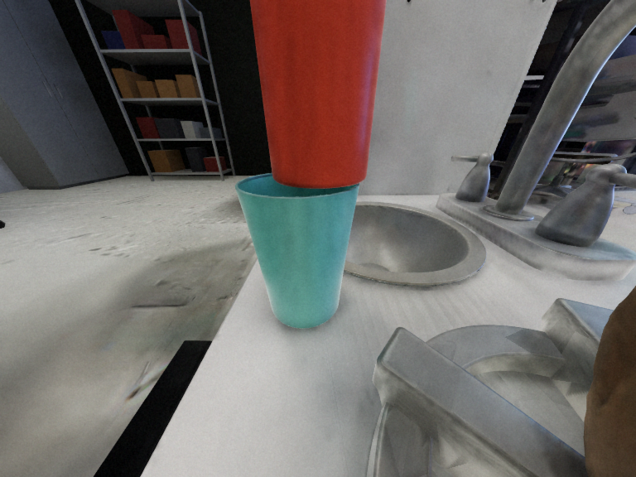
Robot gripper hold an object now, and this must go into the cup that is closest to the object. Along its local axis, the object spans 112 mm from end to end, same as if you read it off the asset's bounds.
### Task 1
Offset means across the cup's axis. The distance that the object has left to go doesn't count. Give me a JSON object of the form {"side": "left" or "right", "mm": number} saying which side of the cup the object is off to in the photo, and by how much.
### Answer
{"side": "right", "mm": 8}
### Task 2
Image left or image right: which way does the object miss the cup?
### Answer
Image right
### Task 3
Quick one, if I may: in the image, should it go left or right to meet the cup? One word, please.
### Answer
left
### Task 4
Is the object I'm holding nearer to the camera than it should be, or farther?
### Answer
It's nearer than it should be.
